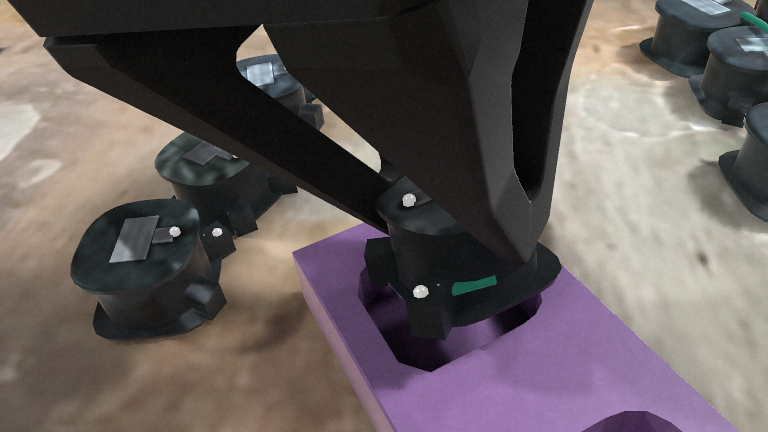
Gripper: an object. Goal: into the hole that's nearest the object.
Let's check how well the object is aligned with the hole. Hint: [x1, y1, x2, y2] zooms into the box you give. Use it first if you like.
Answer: [270, 22, 680, 432]
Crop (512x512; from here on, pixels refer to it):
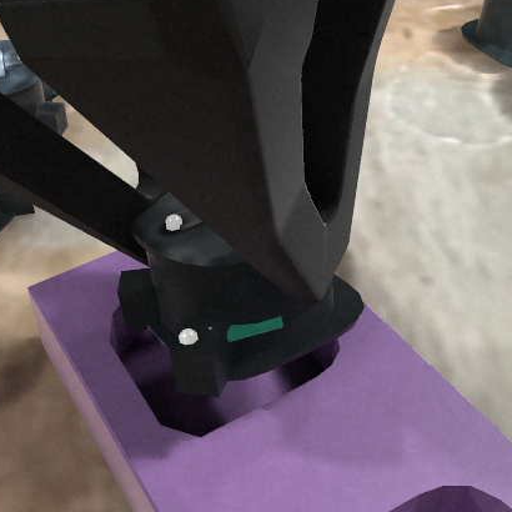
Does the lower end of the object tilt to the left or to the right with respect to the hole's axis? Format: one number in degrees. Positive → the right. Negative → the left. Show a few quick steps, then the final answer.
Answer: Lower end at (236, 310)
10 mm back along its center line: (229, 263)
If it were straight, that would be at (236, 271)
The difference has a component of 7.1 px to the left
At about 5.85 px/mm, that's 7.1 / 5.85 = 1.2 mm
Its top leans asin(1.2 / 10) = 7° that way, so its lower end points to the right
Answer: +7
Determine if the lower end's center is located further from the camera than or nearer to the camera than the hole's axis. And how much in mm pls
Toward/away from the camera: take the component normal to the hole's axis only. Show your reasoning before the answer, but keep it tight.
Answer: Lower end at (236, 310), hole at (217, 329)
Gap along the axis ≈ 7.9 mm
Pushed straight in, it lands at (236, 338)
Its miss has a component of 9.3 px nearer to the camera
Scale that way ≈ 4.09 px/mm
Offset = 9.3 / 4.09 = 2.3 mm
Answer: Nearer, 2.3 mm
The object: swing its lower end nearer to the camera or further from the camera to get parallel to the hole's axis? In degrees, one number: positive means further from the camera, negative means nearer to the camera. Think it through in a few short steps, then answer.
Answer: Lower end at (236, 310)
10 mm back along its center line: (229, 263)
If it were straight, that would be at (236, 271)
The difference has a component of 9.4 px further from the camera
At about 4.09 px/mm, that's 9.4 / 4.09 = 2.3 mm
Its top leans asin(2.3 / 10) = 13° that way, so its lower end points nearer to the camera
Answer: +13
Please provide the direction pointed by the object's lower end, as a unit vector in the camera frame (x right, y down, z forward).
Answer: [0.18, 0.86, 0.47]
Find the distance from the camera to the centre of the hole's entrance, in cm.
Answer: 13.9 cm
